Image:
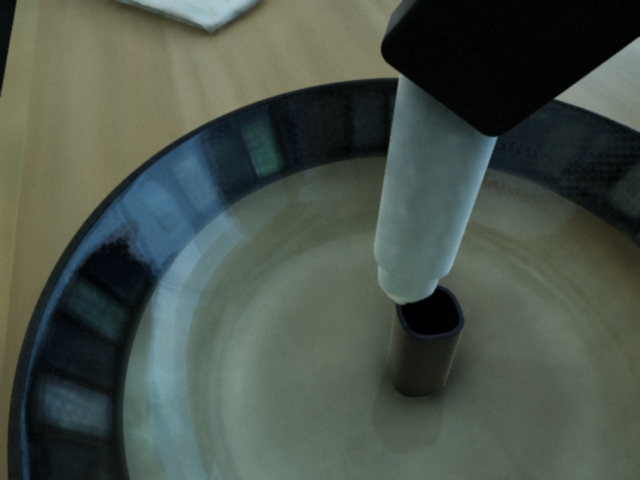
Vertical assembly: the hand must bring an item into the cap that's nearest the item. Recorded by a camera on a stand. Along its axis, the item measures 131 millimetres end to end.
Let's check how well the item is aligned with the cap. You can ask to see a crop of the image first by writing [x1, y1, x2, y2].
[270, 200, 480, 410]
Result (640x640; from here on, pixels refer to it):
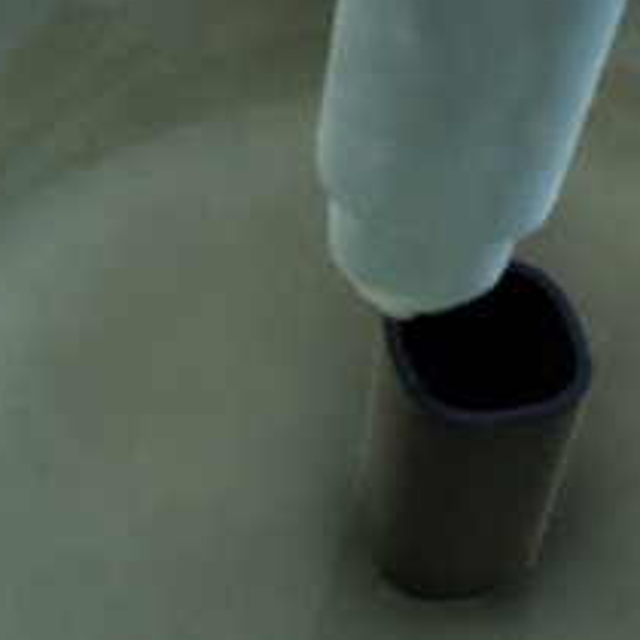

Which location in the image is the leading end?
(398, 307)

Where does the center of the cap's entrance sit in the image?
(486, 338)

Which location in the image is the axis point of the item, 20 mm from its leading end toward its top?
(429, 179)

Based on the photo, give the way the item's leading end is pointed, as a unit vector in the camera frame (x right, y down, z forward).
[0.00, 0.59, 0.80]

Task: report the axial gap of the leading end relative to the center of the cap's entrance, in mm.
5.3 mm

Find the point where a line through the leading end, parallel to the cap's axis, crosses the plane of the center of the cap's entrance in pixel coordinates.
(393, 340)

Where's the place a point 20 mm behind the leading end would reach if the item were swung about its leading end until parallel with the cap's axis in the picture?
(420, 161)

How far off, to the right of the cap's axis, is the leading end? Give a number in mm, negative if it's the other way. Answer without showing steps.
-8.0

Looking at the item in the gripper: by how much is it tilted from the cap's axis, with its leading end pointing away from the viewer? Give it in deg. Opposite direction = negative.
4

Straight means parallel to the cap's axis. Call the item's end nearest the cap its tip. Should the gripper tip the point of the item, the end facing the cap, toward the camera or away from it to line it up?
Toward the camera

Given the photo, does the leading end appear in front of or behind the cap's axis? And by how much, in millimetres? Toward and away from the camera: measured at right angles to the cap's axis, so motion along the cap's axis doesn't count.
in front, 2.3 mm

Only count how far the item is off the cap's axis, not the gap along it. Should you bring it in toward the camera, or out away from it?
Out away from it
